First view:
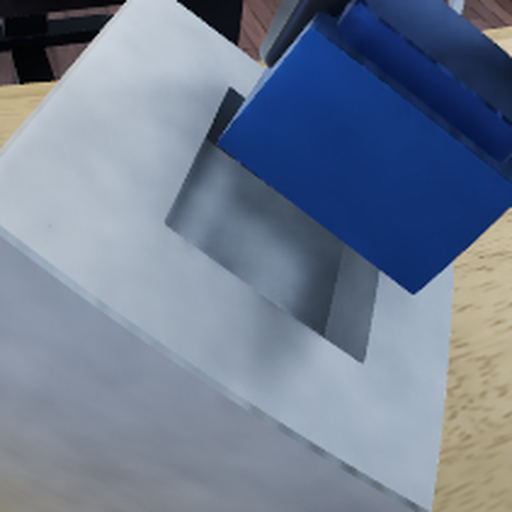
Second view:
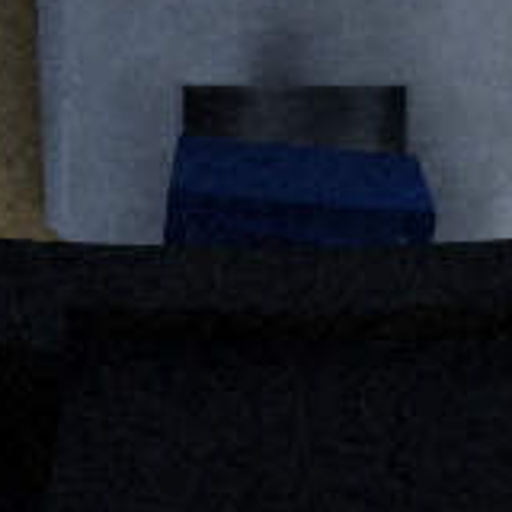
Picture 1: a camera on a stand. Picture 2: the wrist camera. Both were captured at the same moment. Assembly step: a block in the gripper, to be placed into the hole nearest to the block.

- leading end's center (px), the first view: (338, 163)
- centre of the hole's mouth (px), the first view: (293, 215)
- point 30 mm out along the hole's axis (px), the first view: (449, 75)
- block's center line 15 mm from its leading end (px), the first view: (408, 86)
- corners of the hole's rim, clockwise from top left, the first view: (229, 85), (388, 207), (364, 365), (162, 223)
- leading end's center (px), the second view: (285, 249)
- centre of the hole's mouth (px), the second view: (292, 195)
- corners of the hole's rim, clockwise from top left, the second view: (173, 84), (410, 84), (407, 297), (177, 296)
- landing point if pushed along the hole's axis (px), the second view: (287, 231)
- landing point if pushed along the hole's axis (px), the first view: (304, 194)
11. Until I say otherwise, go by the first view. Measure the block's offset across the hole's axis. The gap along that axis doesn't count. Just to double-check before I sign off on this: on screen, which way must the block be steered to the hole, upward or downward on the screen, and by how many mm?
Downward, 1.4 mm
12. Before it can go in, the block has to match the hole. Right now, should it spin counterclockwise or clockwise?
counterclockwise
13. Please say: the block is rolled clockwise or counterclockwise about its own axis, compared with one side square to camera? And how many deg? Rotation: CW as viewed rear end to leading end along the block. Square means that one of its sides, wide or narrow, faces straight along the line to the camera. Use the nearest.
12° counterclockwise
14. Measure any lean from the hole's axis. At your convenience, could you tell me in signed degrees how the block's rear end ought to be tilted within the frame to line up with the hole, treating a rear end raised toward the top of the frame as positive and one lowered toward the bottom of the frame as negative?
-5°
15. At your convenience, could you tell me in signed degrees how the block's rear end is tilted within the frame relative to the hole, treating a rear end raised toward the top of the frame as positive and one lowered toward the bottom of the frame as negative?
+5°
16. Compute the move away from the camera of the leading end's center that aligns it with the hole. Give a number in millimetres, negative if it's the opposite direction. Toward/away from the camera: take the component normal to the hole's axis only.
-5.4
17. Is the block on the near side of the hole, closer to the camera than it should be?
No
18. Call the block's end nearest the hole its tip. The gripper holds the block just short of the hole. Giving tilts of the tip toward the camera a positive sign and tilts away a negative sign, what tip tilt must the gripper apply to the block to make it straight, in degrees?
-4°
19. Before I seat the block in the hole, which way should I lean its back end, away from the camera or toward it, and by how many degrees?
Toward the camera, by 4 degrees.
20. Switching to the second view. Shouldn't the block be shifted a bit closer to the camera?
Yes
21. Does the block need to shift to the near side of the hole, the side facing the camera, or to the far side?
near
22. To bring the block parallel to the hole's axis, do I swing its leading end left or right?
right
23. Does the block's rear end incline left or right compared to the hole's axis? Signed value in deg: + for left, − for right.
-4
